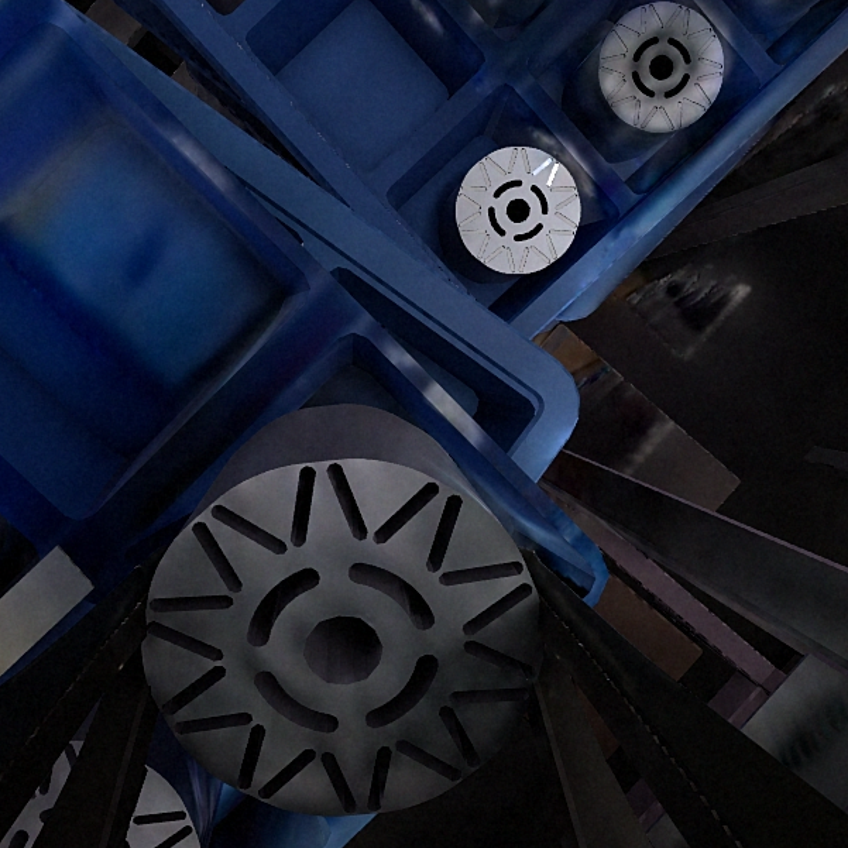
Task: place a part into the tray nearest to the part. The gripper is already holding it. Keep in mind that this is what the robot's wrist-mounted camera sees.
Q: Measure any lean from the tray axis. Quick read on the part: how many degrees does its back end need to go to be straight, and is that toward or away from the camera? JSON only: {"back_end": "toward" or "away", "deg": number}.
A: {"back_end": "toward", "deg": 6}

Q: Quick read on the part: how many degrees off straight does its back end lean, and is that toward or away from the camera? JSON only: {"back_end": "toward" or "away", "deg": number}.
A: {"back_end": "away", "deg": 6}

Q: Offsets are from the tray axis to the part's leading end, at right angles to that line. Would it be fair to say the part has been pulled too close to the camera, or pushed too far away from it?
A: pulled

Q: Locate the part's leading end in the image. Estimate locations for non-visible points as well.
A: [340, 533]

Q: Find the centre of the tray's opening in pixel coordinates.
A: [361, 570]

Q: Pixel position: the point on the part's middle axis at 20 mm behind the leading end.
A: [341, 579]

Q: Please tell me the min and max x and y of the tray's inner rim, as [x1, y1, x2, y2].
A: [112, 322, 605, 805]

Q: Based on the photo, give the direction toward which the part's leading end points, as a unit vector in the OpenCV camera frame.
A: [0.00, -0.15, 0.99]

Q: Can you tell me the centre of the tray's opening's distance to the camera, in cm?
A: 14.0 cm

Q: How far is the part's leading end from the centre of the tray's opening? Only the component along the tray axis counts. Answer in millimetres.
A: 7 mm

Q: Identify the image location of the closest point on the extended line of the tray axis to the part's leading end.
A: [363, 583]

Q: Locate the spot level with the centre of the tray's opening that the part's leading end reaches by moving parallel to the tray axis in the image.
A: [339, 523]
